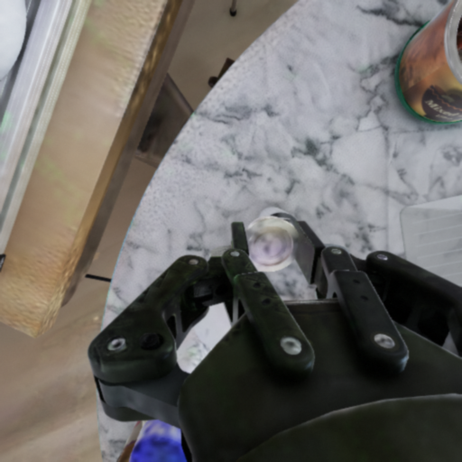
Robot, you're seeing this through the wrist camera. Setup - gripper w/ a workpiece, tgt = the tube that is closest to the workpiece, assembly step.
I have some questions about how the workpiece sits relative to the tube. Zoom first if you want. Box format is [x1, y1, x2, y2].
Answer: [200, 200, 320, 320]
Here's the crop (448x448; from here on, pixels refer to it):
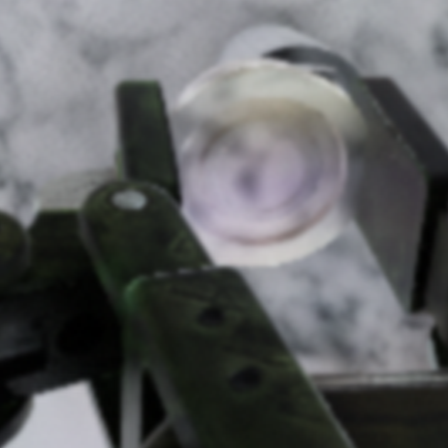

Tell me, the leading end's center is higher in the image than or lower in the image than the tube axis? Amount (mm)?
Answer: 0.8 mm higher

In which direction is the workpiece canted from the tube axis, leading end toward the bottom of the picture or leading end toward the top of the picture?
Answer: up

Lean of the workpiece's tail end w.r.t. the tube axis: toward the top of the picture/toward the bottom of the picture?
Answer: down

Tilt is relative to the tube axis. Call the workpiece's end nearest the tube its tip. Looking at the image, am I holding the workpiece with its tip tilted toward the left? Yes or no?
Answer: Yes

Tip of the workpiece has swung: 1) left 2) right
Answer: 1

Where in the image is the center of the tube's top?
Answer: (306, 132)

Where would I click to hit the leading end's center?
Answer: (250, 135)

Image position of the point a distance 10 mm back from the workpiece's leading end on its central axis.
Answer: (259, 165)

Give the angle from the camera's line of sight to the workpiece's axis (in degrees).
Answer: 29

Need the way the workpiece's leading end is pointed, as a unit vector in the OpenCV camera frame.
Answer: [-0.02, -0.45, 0.89]

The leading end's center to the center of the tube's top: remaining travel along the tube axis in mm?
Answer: Hard to tell when looking along the axis: probably 0 to 16 mm. A look from the side would help.

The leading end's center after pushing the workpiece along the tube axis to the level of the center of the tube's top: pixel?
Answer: (247, 127)
